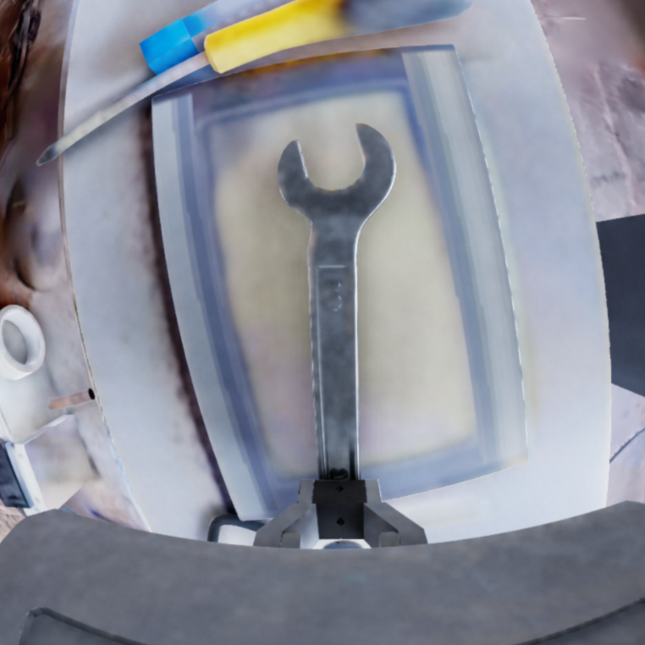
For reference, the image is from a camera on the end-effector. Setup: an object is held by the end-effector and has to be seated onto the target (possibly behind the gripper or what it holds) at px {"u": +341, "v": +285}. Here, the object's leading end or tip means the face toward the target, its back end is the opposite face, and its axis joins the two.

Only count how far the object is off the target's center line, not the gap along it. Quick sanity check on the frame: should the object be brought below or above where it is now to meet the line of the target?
Above
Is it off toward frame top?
No
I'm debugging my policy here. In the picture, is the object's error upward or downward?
Downward
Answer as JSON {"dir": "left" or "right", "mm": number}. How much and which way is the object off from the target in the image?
{"dir": "left", "mm": 1.4}
